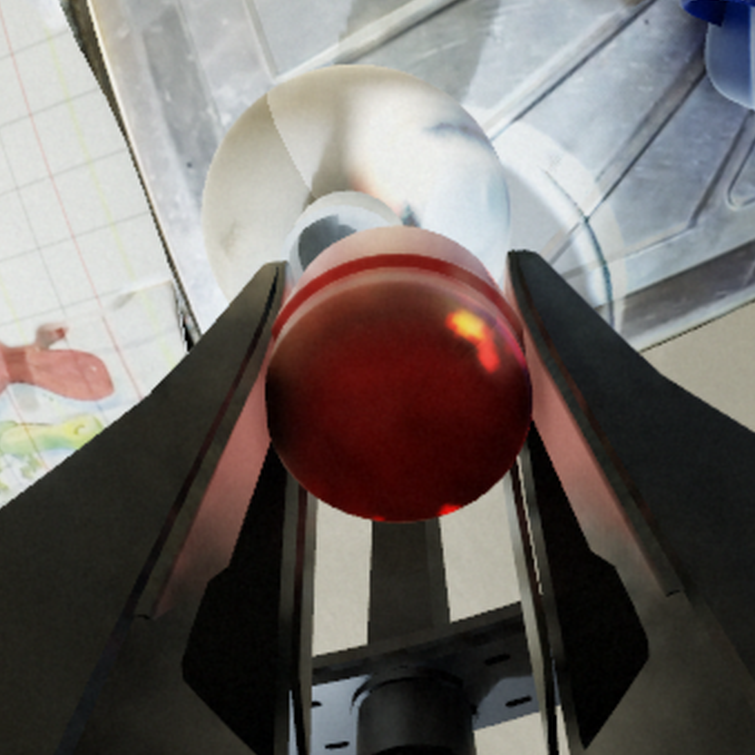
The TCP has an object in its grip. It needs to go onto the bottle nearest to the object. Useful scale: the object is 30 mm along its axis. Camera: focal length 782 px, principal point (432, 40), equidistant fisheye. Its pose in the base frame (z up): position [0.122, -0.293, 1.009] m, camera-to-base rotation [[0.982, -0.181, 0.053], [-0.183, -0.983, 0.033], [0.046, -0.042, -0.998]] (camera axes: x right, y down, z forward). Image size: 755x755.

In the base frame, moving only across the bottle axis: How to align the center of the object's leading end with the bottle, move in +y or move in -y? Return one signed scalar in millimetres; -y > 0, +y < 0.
-1.1

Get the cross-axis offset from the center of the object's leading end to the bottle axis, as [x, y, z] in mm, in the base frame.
[-8.9, 1.1, 0.0]

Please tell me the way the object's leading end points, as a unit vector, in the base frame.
[-0.01, -0.05, -1.00]

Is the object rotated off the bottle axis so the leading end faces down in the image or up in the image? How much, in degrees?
3 deg down

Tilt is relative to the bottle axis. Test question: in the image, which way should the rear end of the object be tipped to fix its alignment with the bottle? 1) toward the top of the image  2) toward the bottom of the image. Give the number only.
2

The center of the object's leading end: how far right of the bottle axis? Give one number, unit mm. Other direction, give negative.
9.0

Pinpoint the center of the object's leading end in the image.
(397, 330)

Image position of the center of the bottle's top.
(344, 268)

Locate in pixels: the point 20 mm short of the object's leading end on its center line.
(398, 381)

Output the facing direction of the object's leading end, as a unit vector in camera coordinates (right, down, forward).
[-0.05, 0.10, 0.99]

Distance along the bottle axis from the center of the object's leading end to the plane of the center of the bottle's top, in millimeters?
Can't tell exactly when looking along the axis: about 22 to 37 mm. A side view would help.

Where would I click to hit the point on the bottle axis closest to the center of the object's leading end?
(327, 333)

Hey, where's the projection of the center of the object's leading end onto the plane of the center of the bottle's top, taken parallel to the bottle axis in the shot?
(396, 266)

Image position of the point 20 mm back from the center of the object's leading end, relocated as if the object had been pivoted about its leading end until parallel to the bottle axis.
(398, 390)
